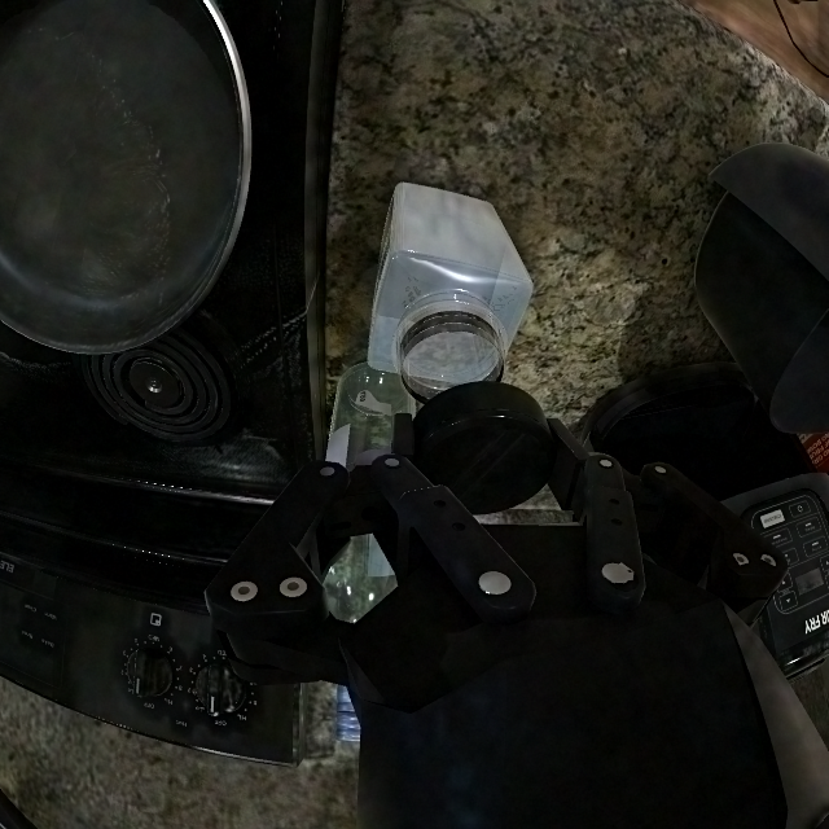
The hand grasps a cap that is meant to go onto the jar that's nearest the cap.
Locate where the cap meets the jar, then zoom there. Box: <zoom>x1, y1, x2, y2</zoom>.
<zoom>340, 270, 620, 550</zoom>
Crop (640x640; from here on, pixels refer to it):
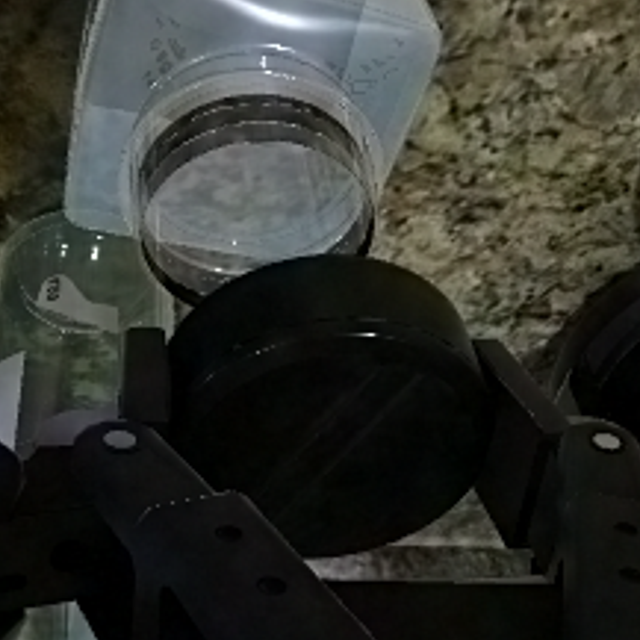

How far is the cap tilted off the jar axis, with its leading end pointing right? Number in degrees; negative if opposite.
-1

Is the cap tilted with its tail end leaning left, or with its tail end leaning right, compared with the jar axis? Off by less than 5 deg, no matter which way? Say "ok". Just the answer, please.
ok

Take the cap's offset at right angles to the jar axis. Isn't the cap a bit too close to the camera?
No

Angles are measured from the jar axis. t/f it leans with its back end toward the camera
true

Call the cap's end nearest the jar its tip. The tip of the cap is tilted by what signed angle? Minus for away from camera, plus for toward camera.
-6°

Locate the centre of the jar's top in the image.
(258, 236)

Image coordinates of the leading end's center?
(316, 379)

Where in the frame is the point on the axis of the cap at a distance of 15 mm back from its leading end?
(327, 442)

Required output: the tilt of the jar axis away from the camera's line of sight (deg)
41 deg

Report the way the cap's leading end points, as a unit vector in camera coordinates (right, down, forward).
[-0.01, -0.65, 0.76]

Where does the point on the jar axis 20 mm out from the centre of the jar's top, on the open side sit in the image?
(267, 309)

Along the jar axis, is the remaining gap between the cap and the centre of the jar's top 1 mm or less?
no

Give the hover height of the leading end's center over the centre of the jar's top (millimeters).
34.0 mm

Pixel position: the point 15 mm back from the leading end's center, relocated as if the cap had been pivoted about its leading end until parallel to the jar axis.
(326, 448)
